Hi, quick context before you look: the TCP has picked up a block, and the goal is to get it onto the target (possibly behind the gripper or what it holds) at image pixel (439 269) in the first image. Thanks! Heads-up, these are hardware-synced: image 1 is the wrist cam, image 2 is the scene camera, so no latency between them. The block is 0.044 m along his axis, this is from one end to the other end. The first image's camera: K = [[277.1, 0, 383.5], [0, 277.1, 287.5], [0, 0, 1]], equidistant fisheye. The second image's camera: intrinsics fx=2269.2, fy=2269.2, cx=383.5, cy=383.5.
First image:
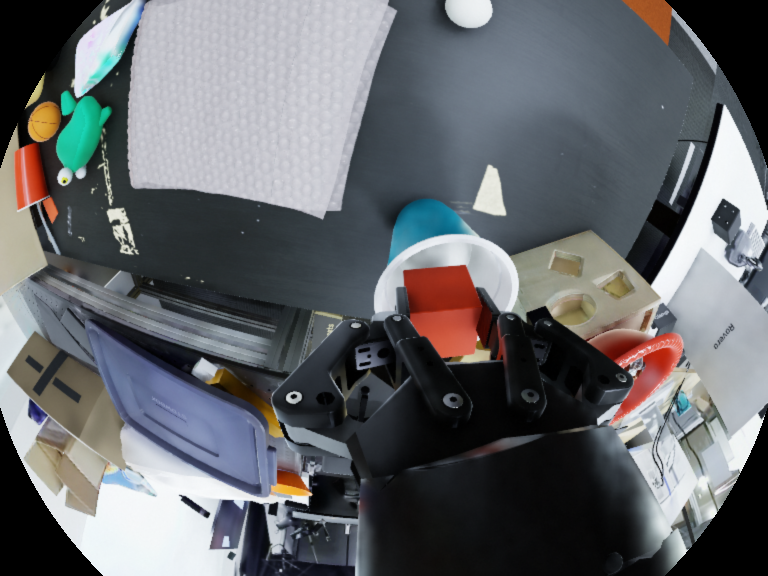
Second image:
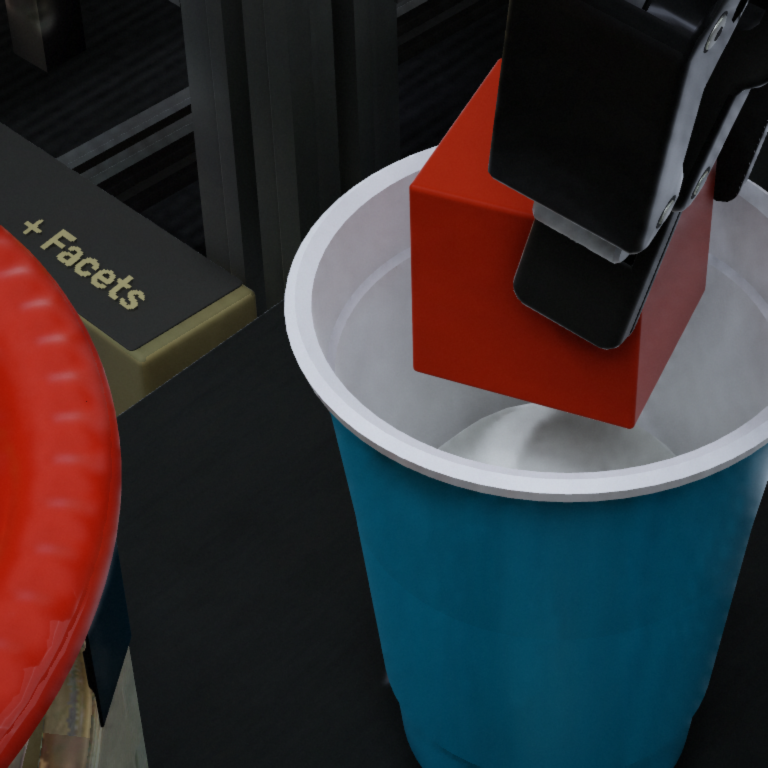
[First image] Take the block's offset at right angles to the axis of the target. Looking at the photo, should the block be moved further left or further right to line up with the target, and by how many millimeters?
Further right, 8.2 mm
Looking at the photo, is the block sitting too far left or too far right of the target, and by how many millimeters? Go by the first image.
Too far left, 8.2 mm
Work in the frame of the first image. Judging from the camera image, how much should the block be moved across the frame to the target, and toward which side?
8.2 mm toward the right
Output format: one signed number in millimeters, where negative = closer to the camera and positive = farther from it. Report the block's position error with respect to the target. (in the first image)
1.2
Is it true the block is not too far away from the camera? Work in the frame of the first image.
No
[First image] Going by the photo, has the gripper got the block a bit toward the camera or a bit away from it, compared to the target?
A bit away from the camera, 1.2 mm.
